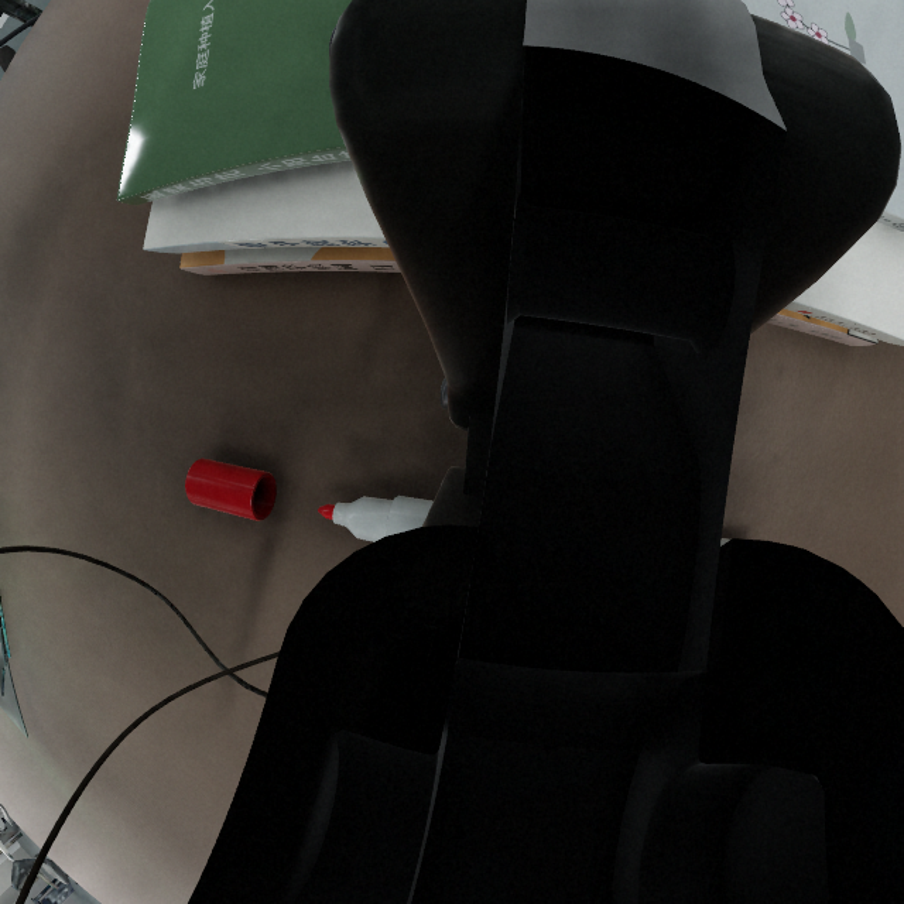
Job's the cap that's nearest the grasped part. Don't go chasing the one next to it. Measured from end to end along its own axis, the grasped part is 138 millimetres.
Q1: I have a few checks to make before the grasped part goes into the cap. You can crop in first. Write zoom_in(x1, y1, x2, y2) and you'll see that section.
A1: zoom_in(210, 350, 430, 570)
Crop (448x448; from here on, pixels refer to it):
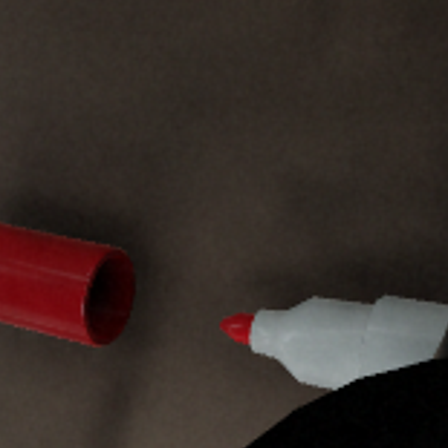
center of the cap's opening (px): (110, 297)
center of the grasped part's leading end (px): (222, 323)
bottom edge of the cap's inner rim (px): (102, 339)
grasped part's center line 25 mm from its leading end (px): (380, 352)
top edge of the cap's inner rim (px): (119, 256)
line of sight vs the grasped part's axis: 67°
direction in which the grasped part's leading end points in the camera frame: [-0.98, -0.13, 0.14]
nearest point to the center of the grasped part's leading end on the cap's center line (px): (231, 324)
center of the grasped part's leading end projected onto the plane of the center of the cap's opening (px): (99, 296)
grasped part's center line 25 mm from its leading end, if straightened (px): (379, 355)
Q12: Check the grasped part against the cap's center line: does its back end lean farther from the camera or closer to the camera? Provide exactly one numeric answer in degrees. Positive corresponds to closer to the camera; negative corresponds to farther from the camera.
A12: 0
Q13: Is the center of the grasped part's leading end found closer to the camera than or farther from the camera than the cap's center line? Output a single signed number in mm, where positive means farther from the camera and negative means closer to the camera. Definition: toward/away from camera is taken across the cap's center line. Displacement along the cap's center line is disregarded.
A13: -3.6
